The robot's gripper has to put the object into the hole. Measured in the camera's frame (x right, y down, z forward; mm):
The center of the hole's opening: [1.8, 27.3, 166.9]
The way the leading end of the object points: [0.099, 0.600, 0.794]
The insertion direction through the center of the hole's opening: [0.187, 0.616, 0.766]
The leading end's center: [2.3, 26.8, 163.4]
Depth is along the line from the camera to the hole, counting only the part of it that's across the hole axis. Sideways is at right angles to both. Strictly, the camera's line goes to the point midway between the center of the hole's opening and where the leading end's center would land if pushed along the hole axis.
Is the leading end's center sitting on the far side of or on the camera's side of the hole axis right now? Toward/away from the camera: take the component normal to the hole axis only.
camera's side
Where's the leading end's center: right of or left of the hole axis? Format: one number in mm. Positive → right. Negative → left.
0.5
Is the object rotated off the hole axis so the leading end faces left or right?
left
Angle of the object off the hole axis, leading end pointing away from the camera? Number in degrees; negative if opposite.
3
